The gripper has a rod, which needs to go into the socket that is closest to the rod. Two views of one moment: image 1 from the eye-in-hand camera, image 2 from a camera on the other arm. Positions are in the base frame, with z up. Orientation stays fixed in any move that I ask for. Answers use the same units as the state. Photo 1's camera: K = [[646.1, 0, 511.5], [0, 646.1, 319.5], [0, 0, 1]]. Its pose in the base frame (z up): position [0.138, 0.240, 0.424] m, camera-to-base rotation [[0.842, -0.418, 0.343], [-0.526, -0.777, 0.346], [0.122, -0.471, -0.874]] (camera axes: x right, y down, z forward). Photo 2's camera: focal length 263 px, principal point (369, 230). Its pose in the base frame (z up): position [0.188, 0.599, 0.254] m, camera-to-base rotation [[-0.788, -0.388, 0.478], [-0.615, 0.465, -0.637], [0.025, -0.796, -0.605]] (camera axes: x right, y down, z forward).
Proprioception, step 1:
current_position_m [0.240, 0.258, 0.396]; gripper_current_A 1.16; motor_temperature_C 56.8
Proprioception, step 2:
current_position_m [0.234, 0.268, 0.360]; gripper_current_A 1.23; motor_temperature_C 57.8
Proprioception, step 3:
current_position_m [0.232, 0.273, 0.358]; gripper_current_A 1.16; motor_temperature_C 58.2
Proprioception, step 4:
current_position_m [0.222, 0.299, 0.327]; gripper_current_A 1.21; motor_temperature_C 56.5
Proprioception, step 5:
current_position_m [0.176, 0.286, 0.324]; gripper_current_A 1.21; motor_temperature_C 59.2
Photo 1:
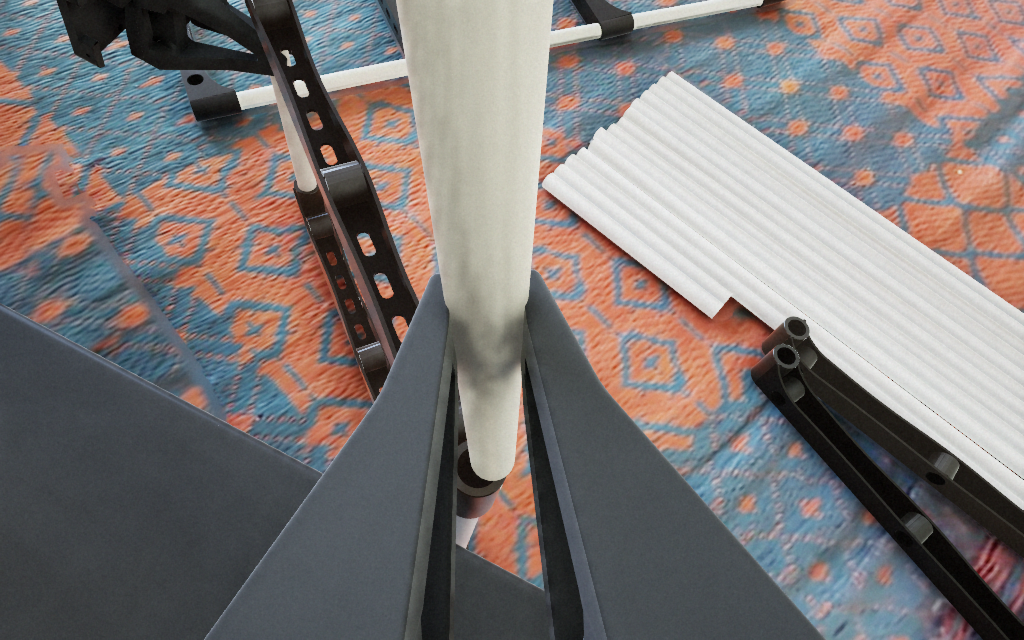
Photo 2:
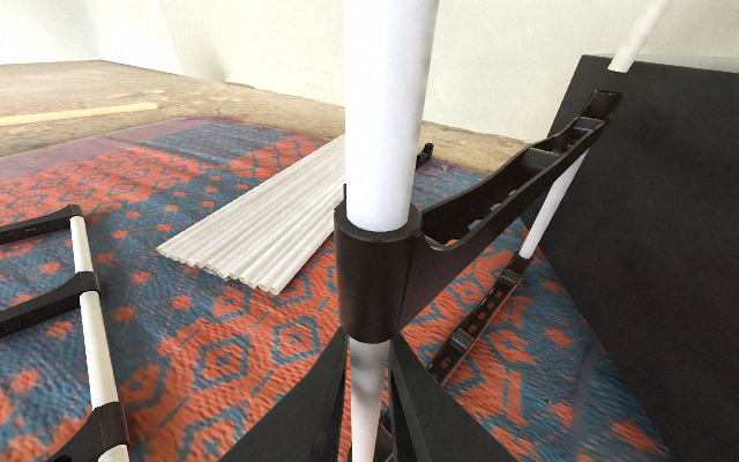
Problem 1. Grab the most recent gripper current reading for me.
1.21 A
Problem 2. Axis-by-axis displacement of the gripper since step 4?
[-0.046, -0.013, -0.003]
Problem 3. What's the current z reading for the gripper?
0.324
